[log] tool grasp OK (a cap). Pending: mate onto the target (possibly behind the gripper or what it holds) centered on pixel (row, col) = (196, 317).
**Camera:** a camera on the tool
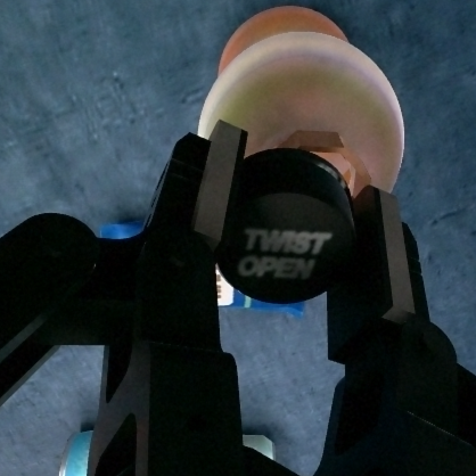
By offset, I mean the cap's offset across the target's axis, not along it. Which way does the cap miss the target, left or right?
left
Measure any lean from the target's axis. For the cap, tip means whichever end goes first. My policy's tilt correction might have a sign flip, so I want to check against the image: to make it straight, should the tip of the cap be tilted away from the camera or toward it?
The tip should be tilted away from the camera.
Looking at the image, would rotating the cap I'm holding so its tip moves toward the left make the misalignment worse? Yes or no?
No
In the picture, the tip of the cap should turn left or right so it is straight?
left
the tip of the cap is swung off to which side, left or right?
right
